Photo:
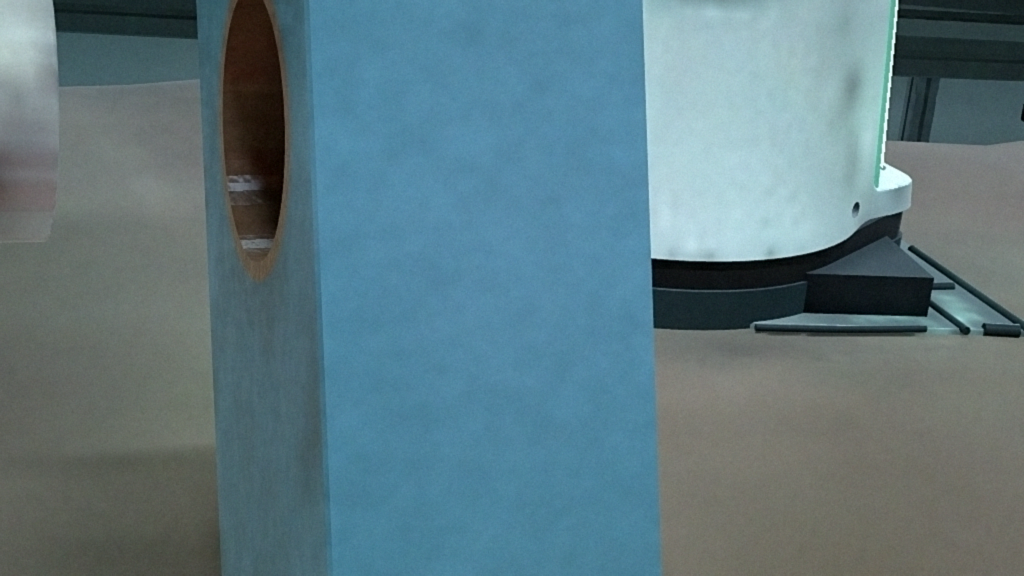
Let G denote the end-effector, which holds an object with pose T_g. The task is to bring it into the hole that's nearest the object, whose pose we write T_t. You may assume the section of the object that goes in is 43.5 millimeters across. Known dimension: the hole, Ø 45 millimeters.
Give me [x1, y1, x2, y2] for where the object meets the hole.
[0, 0, 490, 490]
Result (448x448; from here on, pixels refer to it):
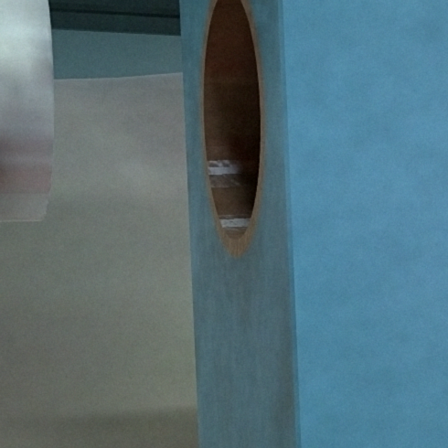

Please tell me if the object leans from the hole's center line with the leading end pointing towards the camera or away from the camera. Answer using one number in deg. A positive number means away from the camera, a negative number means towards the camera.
0

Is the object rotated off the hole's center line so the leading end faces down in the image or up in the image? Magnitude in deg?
Down, 1 deg

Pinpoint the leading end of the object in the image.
(40, 94)

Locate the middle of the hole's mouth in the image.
(229, 115)

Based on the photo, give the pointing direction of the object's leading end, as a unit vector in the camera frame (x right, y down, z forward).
[0.93, -0.03, 0.37]

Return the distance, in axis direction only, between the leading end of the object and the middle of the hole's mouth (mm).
33.2 mm

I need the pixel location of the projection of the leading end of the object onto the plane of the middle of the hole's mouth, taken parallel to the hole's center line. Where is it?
(230, 93)

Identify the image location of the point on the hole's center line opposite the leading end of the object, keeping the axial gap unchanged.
(40, 118)
